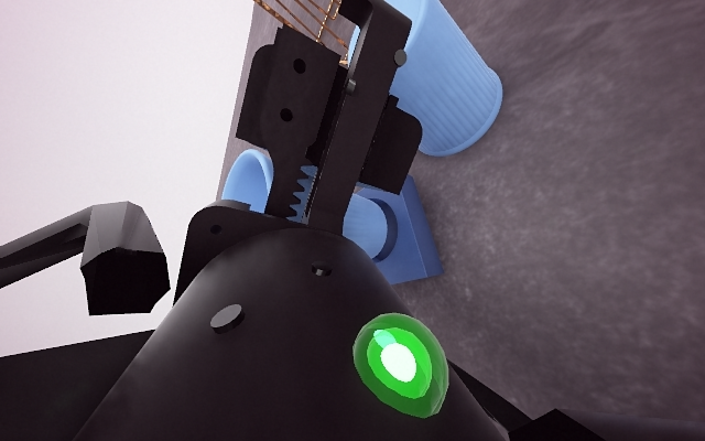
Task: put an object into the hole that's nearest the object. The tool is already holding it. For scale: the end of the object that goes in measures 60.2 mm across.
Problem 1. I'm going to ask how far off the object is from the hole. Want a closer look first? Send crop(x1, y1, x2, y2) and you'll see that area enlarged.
crop(320, 170, 450, 300)
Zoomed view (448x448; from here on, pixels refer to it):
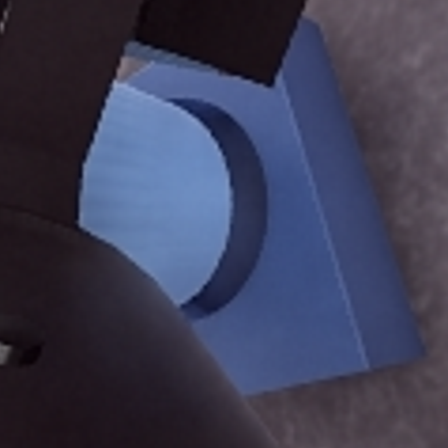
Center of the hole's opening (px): (172, 209)
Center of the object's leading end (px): (148, 207)
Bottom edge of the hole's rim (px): (164, 321)
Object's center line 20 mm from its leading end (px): (94, 203)
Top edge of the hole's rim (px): (181, 98)
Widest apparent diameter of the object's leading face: 209 px
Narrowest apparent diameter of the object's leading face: 155 px
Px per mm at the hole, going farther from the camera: 2.7
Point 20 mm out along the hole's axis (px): (124, 205)
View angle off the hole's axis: 40°
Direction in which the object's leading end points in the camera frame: [0.70, 0.08, 0.71]
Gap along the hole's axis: 1.58 cm
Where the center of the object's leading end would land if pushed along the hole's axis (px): (186, 210)
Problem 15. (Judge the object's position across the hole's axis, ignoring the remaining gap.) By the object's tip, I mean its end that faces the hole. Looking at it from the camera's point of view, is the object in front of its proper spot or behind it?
front
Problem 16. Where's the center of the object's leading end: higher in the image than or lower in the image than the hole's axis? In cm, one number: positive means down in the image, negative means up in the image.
0.01
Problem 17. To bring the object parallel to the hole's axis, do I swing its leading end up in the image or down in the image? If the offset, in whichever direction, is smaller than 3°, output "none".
none
